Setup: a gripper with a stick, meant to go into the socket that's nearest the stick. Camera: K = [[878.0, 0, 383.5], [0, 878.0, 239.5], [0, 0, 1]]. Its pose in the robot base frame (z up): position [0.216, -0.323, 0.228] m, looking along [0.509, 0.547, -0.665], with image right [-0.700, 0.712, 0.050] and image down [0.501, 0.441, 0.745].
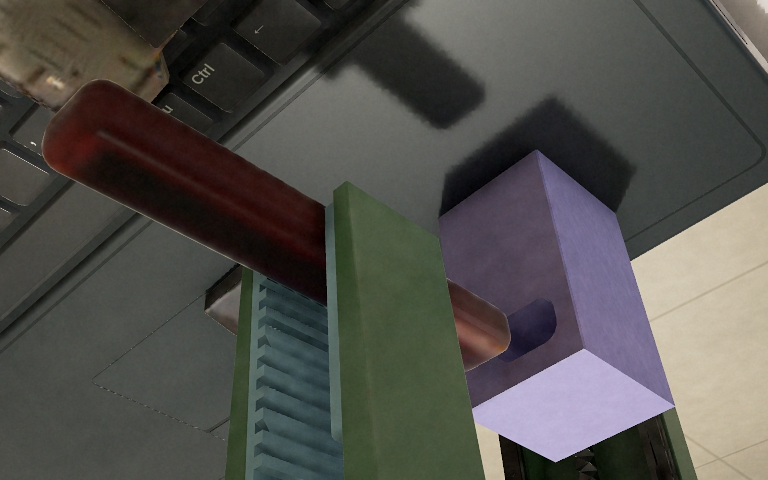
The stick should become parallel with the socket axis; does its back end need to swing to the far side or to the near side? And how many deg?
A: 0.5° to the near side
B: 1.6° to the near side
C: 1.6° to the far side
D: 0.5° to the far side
C
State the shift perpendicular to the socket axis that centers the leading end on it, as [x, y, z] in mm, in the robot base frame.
[-3.1, 0.0, -7.4]
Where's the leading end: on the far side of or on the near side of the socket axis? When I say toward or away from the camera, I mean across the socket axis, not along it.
Near side
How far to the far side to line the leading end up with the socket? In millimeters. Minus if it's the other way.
3.8
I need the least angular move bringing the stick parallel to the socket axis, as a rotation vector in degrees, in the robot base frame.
[2, 0, 0]
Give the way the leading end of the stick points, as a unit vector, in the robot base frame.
[0.00, 1.00, -0.03]
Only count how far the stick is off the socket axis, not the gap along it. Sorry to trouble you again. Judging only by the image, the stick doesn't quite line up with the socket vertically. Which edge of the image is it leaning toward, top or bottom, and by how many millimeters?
Bottom, 7.1 mm
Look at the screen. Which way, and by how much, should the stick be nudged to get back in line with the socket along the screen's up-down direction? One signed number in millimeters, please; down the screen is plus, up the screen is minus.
-7.1 mm
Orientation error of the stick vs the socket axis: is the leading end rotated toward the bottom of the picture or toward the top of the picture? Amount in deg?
1.0° up
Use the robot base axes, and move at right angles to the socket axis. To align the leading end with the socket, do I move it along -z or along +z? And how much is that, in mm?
7.4 mm -z
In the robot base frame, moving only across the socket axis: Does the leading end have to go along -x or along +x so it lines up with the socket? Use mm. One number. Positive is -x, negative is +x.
3.1
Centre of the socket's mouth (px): (524, 330)
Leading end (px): (487, 345)
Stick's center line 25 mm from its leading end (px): (406, 301)
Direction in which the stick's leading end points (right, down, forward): [0.71, 0.42, 0.57]
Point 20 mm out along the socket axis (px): (465, 293)
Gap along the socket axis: 10.5 mm
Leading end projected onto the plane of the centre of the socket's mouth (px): (518, 363)
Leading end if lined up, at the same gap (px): (494, 311)
